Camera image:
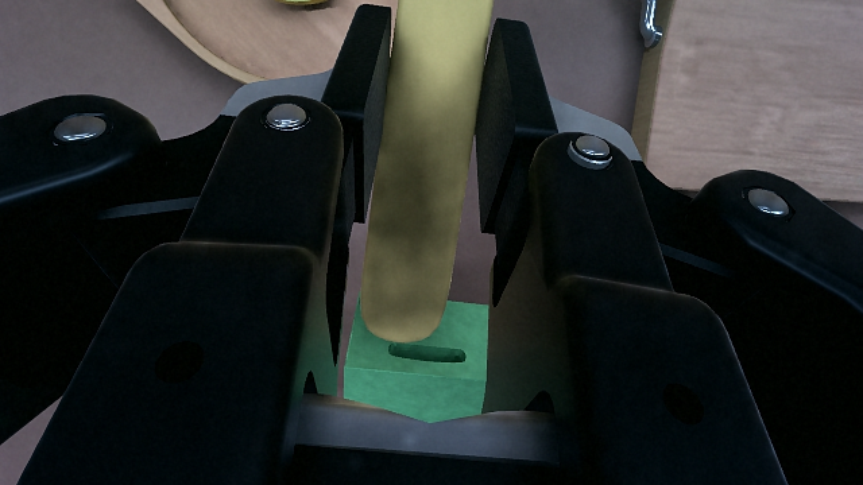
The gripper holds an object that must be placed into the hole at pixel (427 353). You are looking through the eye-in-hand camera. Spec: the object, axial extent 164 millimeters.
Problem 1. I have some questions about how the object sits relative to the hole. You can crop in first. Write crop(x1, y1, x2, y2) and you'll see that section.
crop(130, 0, 540, 410)
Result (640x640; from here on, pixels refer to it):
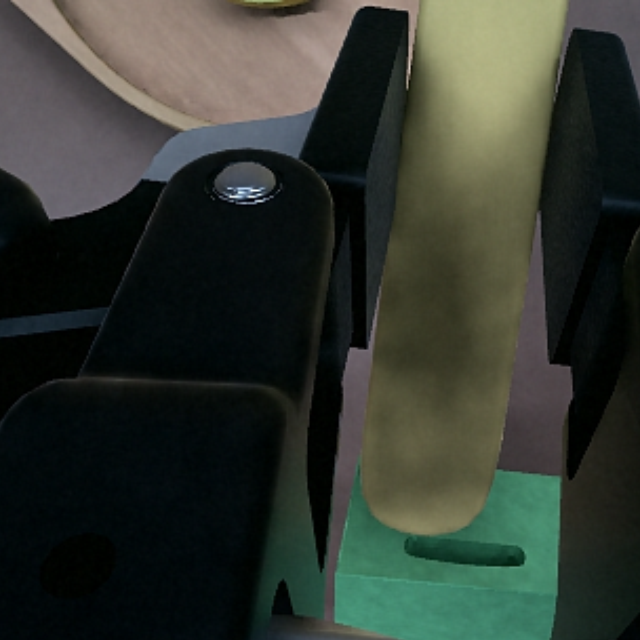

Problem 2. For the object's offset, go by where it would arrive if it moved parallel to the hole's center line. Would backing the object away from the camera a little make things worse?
No

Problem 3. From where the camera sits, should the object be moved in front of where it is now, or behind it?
behind

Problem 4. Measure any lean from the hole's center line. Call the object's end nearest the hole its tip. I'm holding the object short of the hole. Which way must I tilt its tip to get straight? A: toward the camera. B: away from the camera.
B

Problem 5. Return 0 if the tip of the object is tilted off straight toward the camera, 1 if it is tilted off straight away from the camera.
0

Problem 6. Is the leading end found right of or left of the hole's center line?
Left

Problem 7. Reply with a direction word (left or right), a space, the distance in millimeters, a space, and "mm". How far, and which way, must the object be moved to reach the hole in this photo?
right 10.0 mm
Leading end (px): (419, 531)
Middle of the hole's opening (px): (465, 552)
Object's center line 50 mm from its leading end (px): (452, 306)
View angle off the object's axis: 42 deg
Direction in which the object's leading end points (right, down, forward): [-0.15, 0.81, 0.57]
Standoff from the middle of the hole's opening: 8.9 mm
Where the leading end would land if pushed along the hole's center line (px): (414, 556)
